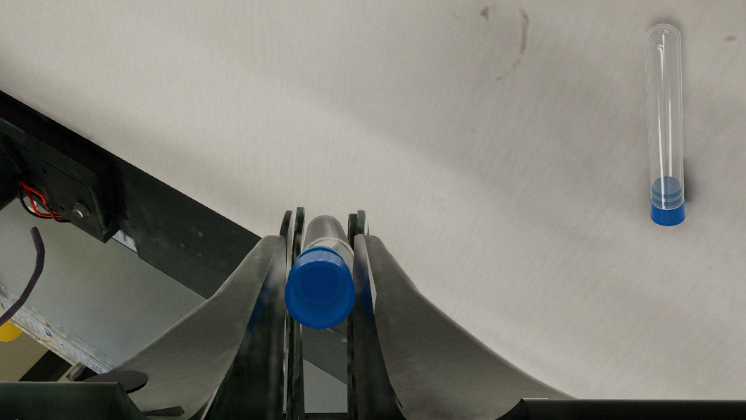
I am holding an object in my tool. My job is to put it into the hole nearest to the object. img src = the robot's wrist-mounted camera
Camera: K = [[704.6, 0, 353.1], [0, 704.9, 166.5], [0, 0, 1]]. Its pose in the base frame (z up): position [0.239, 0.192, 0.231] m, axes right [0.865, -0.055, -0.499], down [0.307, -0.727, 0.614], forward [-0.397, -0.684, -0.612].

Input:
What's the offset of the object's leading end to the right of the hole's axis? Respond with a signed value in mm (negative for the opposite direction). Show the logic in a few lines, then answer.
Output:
Leading end at x=319, y=270, hole at x=328, y=265
Gap along the axis ≈ 4.6 mm
Pushed straight in, it lands at x=319, y=266
Its miss has a component of 8.5 px left
Scale that way ≈ 4.74 px/mm
Offset = 8.5 / 4.74 = 1.8 mm
Answer: -1.8
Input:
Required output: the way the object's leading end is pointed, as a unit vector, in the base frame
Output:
[-0.48, -0.58, -0.66]
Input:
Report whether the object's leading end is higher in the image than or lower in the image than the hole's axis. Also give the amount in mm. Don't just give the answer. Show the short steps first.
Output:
Leading end at x=319, y=270, hole at x=328, y=265
Gap along the axis ≈ 4.6 mm
Pushed straight in, it lands at x=319, y=266
Its miss has a component of 1.4 px toward the bottom of the picture
Scale that way ≈ 4.74 px/mm
Offset = 1.4 / 4.74 = 0.3 mm
Answer: 0.3 mm lower
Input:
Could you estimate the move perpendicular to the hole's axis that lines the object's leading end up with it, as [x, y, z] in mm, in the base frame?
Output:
[1.4, 0.1, -1.1]
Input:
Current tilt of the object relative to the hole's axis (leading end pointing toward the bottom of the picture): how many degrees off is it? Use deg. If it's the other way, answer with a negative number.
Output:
-8
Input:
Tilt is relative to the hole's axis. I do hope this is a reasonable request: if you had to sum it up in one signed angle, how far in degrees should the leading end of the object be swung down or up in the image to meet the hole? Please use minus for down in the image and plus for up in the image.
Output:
-8°
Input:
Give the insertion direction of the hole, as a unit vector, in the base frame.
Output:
[-0.44, -0.68, -0.59]
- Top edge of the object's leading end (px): x=319, y=243
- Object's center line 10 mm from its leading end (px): x=319, y=284
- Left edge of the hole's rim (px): x=301, y=265
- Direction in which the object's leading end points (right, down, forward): [-0.05, -0.13, 0.99]
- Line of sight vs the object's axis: 16 degrees
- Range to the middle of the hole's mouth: 15.0 cm
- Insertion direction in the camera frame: [-0.05, 0.00, 1.00]
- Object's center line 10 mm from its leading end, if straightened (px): x=319, y=277
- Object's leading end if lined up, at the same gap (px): x=328, y=268
